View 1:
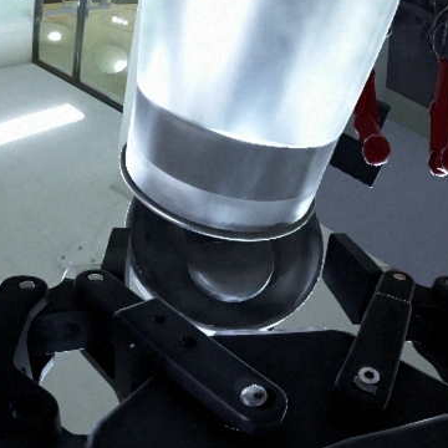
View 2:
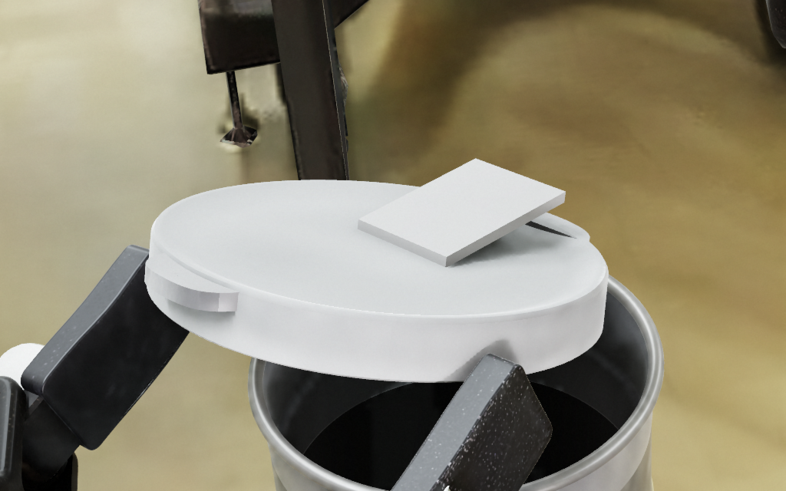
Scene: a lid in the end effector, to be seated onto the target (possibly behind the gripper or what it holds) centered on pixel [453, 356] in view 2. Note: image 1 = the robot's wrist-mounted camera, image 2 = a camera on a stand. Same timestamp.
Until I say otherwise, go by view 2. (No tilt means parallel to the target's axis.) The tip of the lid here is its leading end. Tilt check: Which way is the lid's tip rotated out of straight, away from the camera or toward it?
The tip is rotated 19° toward the camera.

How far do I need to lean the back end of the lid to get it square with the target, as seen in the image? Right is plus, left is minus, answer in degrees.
-11°

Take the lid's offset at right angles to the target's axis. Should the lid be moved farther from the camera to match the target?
Yes

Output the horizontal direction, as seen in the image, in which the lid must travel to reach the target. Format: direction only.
right

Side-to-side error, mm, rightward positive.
-14 mm

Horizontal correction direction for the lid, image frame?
right
